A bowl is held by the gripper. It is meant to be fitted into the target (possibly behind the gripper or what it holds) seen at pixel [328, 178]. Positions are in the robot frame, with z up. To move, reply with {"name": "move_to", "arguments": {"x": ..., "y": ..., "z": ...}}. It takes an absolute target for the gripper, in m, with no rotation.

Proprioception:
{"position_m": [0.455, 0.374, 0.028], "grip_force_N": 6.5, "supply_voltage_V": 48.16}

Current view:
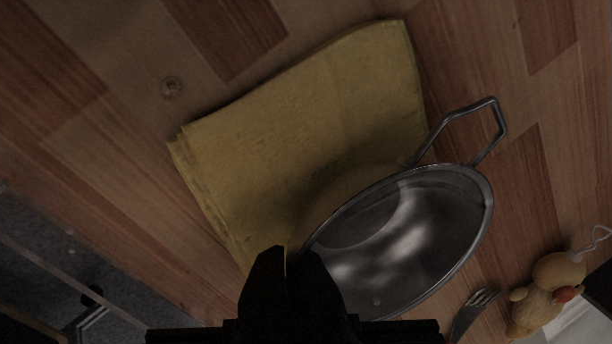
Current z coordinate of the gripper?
0.028 m
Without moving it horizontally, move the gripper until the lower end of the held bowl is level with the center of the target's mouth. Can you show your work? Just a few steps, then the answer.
Now at [0.455, 0.374, 0.028]
Move by [0.000, 0.000, -0.005]
x: 0.455 + 0.000 = 0.455
y: 0.374 + 0.000 = 0.374
z: 0.028 - 0.005 = 0.023
Final answer: {"name": "move_to", "arguments": {"x": 0.455, "y": 0.374, "z": 0.023}}
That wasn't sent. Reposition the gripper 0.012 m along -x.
{"name": "move_to", "arguments": {"x": 0.443, "y": 0.374, "z": 0.028}}
